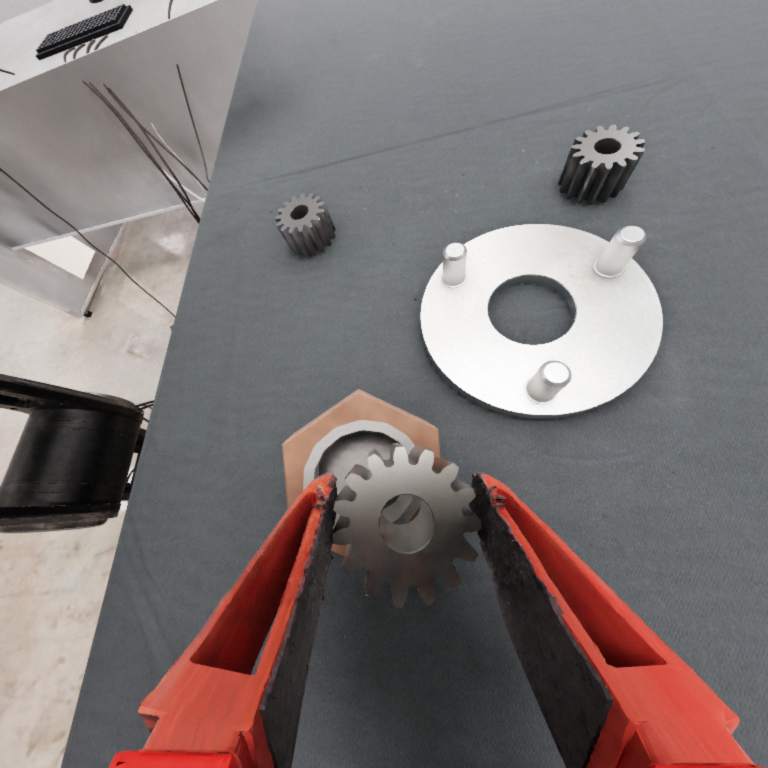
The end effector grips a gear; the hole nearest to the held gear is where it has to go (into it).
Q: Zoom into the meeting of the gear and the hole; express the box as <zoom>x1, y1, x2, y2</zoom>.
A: <zoom>230, 340, 490, 600</zoom>
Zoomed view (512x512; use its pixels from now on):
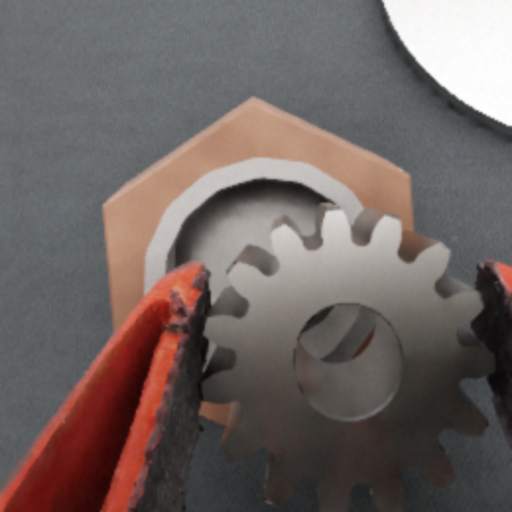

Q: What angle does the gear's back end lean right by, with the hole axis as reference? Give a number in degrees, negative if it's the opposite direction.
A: -2

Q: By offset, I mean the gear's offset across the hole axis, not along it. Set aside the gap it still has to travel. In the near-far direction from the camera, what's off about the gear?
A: It's too far from the camera.

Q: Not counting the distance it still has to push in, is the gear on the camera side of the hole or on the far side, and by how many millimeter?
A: On the far side, 4.1 mm.

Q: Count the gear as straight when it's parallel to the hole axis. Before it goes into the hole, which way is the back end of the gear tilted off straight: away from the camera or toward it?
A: The back end is tilted 12° toward the camera.

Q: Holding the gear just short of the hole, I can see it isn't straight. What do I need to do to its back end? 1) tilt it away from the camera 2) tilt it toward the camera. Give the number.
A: 1

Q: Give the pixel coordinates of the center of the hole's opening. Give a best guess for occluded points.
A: (266, 278)

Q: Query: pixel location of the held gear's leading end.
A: (335, 319)

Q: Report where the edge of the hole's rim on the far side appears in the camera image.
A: (287, 375)

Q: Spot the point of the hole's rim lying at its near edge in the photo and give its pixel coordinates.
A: (246, 180)

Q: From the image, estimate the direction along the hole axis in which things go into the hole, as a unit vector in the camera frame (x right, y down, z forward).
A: [-0.09, -0.03, 1.00]

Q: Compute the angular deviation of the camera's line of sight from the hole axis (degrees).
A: 20 deg

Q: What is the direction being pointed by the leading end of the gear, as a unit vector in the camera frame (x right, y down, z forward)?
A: [-0.02, 0.18, 0.98]

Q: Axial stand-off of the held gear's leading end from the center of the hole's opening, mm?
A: 17.4 mm
